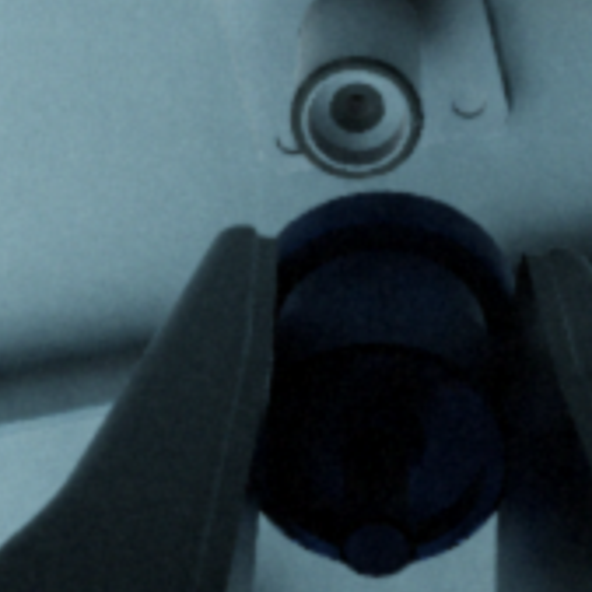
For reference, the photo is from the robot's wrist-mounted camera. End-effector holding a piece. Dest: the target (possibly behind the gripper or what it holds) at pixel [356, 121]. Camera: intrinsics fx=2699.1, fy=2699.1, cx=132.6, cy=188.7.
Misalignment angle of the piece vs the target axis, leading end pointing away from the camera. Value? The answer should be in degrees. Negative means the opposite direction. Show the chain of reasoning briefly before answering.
If it were straight, the piece would be seen about 26° from end-on
It's seen about 32° from end-on
Its tail end leans 32 - 26 = 6° away from the camera, so its leading end points towards the camera
Final answer: -6
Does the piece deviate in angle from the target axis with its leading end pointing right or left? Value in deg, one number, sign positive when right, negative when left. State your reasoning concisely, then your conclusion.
Leading end at [382, 301]
20 mm back along its center line: [378, 521]
If it were straight, that would be at [379, 485]
The difference has a component of 0.0 px left
At about 21.05 px/mm, that's 0.0 / 21.05 = 0.0 mm
Its tail end leans asin(0.0 / 20) = 0° that way
Final answer: 0
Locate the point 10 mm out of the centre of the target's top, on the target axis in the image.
[353, 184]
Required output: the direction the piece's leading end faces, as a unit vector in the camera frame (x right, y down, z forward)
[0.09, -0.49, 0.87]
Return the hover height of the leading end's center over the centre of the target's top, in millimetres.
26.1 mm
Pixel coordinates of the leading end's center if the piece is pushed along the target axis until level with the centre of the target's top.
[385, 121]
